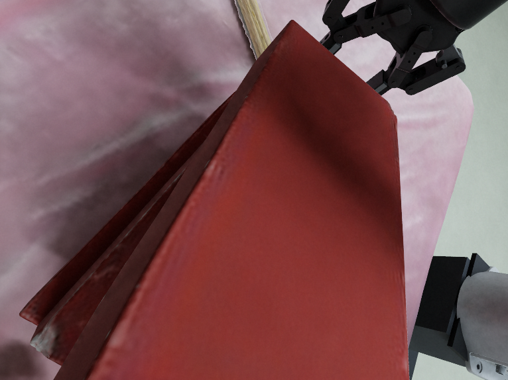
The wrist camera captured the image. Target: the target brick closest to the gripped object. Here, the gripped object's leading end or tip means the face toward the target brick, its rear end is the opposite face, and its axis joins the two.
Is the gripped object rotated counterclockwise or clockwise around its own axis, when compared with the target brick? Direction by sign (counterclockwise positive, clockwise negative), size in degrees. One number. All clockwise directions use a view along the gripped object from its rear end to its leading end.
7

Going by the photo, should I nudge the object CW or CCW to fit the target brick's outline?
Nudge it 7° CW.

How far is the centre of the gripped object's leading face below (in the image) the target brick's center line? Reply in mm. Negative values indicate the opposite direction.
0.1

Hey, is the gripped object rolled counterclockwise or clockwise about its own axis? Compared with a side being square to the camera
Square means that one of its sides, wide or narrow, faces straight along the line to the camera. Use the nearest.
Counterclockwise

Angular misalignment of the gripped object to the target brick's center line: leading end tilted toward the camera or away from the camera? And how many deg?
Toward, 13 deg

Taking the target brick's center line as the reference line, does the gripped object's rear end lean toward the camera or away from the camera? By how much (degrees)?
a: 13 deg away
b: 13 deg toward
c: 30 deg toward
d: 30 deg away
a
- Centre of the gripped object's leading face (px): (274,211)
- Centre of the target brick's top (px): (246,215)
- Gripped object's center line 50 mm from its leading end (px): (326,174)
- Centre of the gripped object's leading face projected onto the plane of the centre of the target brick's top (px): (245,216)
